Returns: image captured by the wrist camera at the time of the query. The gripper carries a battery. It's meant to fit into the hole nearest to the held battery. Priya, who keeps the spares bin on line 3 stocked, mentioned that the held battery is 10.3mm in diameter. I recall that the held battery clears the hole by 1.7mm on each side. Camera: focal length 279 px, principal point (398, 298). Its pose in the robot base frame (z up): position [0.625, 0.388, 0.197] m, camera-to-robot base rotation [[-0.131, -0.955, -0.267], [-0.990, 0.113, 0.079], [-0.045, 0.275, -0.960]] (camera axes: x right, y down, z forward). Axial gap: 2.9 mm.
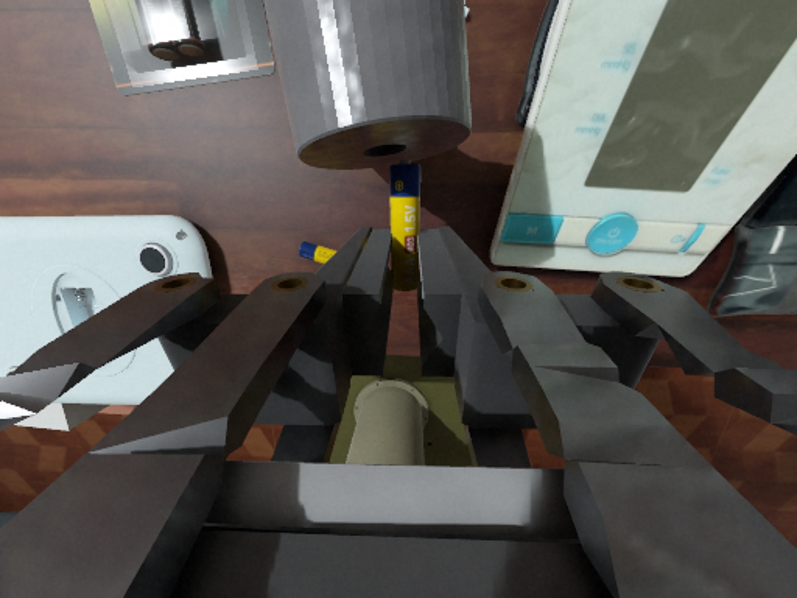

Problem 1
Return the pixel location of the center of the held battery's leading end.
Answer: (405, 160)

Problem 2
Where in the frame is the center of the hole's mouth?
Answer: (384, 150)

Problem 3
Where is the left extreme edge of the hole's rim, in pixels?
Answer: (363, 154)

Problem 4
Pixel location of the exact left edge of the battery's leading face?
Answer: (390, 160)

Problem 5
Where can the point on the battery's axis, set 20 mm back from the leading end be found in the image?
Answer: (405, 223)

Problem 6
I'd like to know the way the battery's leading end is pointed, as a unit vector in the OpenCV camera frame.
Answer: [-0.01, -0.93, -0.38]

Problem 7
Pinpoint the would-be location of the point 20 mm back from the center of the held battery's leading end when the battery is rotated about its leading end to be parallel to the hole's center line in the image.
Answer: (412, 223)

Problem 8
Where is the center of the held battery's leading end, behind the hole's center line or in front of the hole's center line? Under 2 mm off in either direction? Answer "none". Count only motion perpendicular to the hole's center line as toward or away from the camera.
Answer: behind

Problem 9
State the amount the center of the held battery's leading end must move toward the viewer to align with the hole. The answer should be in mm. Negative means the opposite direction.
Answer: 3.4

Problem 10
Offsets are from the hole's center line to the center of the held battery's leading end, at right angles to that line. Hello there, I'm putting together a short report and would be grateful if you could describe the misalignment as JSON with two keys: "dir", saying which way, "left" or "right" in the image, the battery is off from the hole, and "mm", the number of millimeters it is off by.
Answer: {"dir": "right", "mm": 6.0}

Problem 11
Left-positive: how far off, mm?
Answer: -6.0 mm

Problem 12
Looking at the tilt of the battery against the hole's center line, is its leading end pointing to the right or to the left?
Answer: right

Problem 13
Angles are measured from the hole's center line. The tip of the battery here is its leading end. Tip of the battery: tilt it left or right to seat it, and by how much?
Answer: Left by 7°

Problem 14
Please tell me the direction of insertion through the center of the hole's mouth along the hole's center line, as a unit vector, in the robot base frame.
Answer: [1.00, 0.01, 0.00]

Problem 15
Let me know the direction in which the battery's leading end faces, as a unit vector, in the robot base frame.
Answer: [0.99, -0.13, 0.11]

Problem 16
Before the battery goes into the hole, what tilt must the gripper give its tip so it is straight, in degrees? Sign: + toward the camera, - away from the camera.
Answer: -7°

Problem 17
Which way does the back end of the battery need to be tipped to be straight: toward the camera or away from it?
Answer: The back end needs to be tipped toward the camera.

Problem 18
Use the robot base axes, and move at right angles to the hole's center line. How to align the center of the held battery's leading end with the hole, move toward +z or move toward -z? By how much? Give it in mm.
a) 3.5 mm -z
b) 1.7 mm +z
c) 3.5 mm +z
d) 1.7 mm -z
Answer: c
